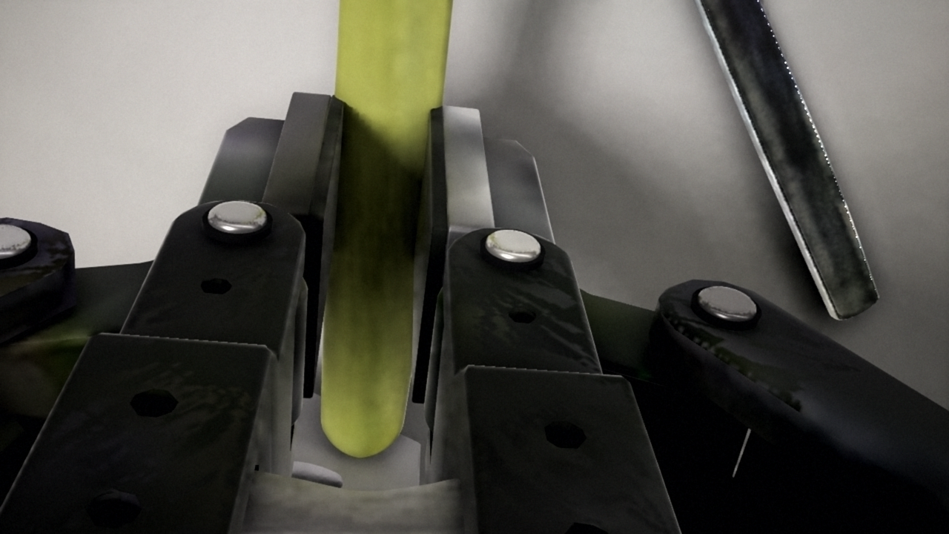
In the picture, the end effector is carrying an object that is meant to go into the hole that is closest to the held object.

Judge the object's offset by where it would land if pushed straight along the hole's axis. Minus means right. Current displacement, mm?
-10.2 mm
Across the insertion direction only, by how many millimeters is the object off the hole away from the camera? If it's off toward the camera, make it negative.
+7.9 mm
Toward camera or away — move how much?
7.9 mm toward the camera.
